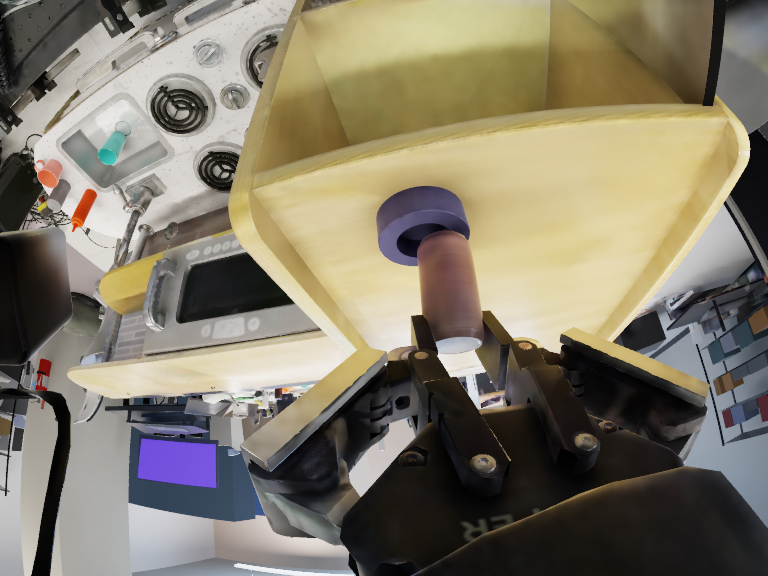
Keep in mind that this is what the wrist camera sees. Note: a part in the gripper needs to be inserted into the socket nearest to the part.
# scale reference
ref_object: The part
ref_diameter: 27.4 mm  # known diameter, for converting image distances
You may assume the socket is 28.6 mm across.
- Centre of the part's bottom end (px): (443, 244)
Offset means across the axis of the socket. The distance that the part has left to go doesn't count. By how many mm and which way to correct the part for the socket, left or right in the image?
8.8 mm left
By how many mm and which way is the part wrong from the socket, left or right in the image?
8.8 mm right
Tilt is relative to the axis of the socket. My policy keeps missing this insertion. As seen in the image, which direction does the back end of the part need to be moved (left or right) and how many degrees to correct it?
Right, 4 degrees
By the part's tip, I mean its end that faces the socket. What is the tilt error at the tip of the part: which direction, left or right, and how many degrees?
Right, 4°
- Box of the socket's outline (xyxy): [396, 223, 453, 257]
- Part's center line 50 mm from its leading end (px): (454, 337)
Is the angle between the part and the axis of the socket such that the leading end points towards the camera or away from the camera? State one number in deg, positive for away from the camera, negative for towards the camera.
0
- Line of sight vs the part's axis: 55°
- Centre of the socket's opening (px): (424, 241)
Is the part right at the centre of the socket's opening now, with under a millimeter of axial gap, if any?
Yes
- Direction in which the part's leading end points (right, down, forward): [-0.02, -0.88, 0.48]
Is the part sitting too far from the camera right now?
Yes
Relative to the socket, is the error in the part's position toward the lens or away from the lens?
Away from the lens
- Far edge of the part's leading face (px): (445, 257)
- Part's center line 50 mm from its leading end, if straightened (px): (461, 336)
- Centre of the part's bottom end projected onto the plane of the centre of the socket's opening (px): (442, 242)
